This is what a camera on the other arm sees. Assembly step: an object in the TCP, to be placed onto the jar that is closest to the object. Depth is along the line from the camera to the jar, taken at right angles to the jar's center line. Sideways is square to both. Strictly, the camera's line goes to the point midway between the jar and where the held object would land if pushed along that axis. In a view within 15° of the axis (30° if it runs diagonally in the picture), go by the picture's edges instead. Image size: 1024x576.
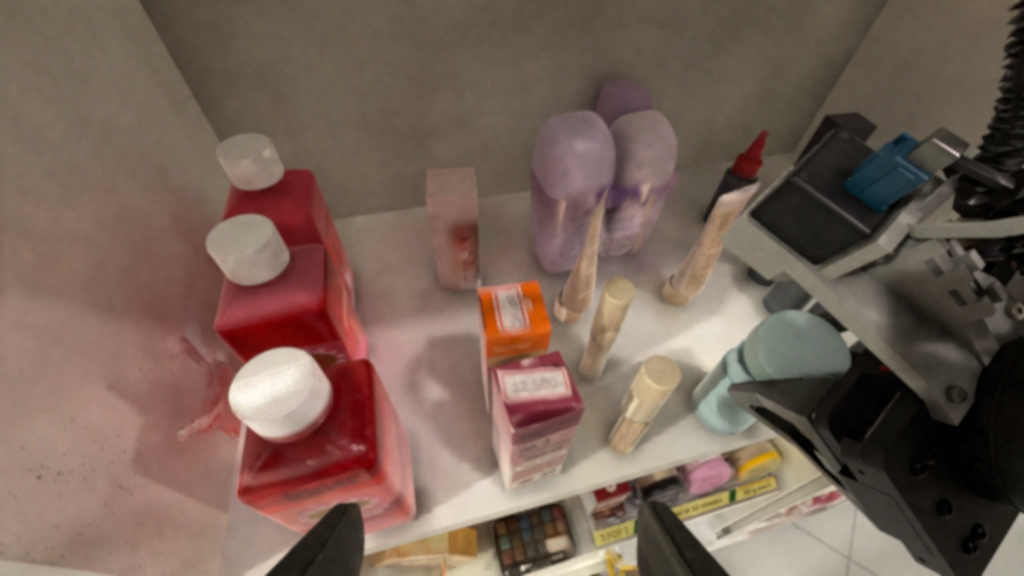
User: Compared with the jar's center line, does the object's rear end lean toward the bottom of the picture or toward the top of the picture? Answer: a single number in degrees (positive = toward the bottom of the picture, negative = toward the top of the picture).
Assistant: 6
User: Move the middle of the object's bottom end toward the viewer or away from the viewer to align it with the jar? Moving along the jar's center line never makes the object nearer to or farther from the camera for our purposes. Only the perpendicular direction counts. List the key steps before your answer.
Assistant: Lower end at [786, 358], jar at [765, 362]
Gap along the axis ≈ 34.3 mm
Pushed straight on, it lands at [754, 388]
Its miss has a component of 27.3 px toward the viewer
Scale that way ≈ 1.31 px/mm
Offset = 27.3 / 1.31 = 20.8 mm
Final answer: away
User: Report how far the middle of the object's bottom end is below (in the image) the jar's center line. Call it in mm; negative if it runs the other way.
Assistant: 5.6
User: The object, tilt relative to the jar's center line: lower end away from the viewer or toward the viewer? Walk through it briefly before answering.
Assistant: If it were straight, the object would be seen about 45° from end-on
It's seen about 31° from end-on
Its rear end leans 45 - 31 = 14° toward the viewer, so its lower end points away from the viewer
Final answer: away
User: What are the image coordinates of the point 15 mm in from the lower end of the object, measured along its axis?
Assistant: [802, 350]
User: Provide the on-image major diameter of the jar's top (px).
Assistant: 69 px
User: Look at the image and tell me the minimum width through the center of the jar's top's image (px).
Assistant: 44 px
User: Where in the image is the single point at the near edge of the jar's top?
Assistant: [748, 378]
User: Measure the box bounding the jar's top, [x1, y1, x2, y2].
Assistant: [735, 337, 797, 390]
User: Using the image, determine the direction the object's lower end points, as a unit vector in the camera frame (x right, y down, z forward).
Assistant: [0.11, 0.43, 0.90]
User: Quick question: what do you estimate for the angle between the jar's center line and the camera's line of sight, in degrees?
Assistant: 43°
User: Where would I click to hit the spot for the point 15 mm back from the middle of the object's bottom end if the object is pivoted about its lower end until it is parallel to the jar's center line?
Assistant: [803, 343]
